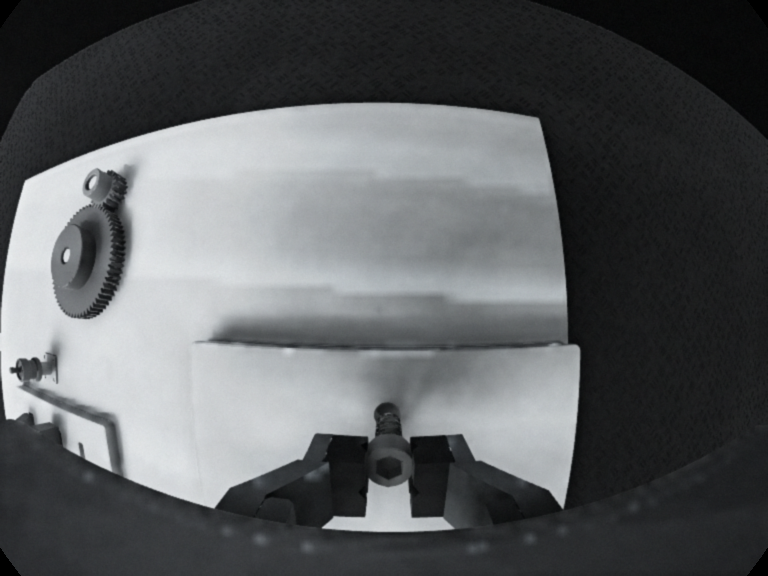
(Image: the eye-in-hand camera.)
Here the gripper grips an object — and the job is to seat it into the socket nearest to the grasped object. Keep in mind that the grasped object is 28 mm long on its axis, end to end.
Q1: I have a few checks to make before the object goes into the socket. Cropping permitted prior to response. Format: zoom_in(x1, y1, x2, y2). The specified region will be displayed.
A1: zoom_in(340, 380, 440, 480)
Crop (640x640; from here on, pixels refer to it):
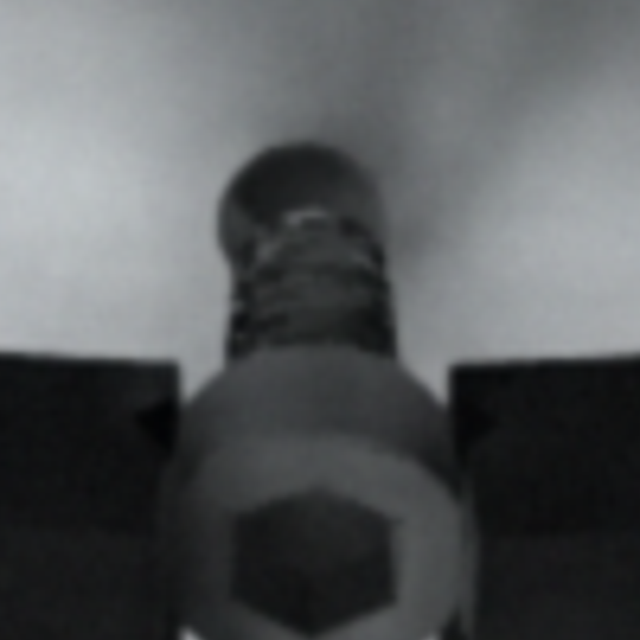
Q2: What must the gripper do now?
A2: Tilt the object's back end 8.7 degrees toward the viewer, pivoting on its leading end. Shift the object 2 mm toward the viewer. Then guide it straight in.
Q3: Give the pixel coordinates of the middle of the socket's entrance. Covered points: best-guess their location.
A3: (303, 224)
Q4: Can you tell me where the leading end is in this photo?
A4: (311, 276)
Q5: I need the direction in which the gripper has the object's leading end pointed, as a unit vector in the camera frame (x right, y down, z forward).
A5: [0.01, -0.02, 1.00]
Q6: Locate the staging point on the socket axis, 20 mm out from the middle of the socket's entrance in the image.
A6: (310, 338)
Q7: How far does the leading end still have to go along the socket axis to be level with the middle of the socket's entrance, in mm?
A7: 2 mm
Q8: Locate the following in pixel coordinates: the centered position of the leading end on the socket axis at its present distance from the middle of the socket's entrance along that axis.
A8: (304, 235)
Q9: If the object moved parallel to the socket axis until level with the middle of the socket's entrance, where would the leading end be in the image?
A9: (310, 264)
